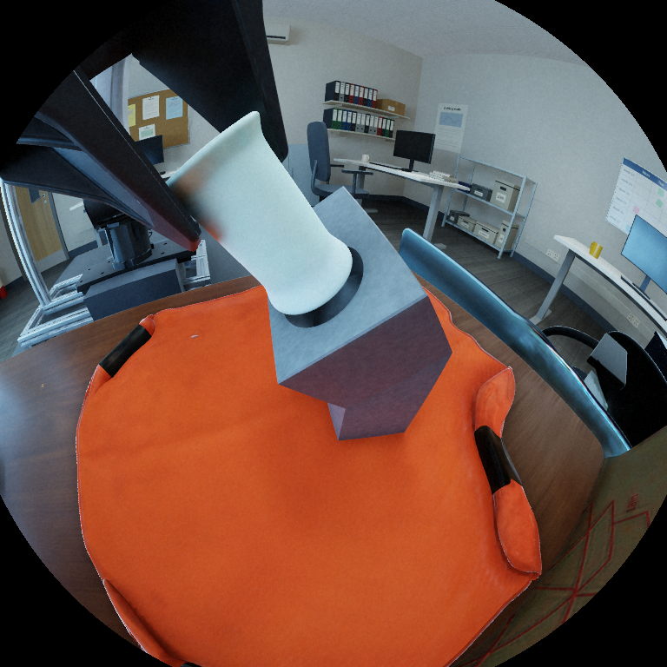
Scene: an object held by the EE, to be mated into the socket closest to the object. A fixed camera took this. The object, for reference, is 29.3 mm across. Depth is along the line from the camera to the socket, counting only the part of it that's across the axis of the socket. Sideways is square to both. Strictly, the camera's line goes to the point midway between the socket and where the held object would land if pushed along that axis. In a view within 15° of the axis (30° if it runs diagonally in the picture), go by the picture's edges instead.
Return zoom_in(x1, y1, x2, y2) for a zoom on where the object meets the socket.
zoom_in(80, 80, 430, 430)
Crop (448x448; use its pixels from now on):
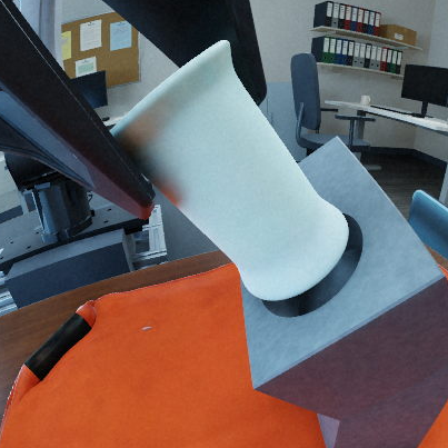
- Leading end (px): (294, 251)
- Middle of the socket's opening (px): (306, 260)
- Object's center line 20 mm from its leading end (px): (246, 193)
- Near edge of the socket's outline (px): (339, 291)
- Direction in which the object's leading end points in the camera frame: [0.44, 0.46, 0.77]
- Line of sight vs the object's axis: 53°
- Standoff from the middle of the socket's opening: 4.5 mm
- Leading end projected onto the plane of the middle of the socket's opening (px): (305, 260)

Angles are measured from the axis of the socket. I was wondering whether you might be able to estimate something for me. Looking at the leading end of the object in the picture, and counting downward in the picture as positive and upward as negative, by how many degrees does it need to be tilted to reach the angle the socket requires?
-6°

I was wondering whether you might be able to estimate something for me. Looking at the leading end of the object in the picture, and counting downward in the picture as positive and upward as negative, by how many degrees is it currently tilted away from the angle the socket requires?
+6°
